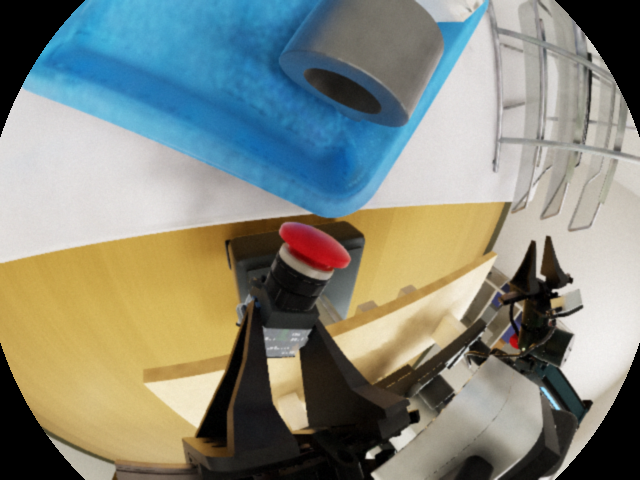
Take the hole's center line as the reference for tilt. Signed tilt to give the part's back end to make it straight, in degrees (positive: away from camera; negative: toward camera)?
+5°

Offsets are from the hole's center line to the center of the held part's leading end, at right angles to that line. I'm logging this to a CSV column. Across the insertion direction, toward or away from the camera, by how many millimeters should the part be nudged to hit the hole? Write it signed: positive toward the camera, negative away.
-3

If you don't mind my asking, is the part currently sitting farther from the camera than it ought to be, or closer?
closer

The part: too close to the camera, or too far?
Too close

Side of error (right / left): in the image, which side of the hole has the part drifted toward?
Right

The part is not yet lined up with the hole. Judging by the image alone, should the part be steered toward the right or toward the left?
Toward the left

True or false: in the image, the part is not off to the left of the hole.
True
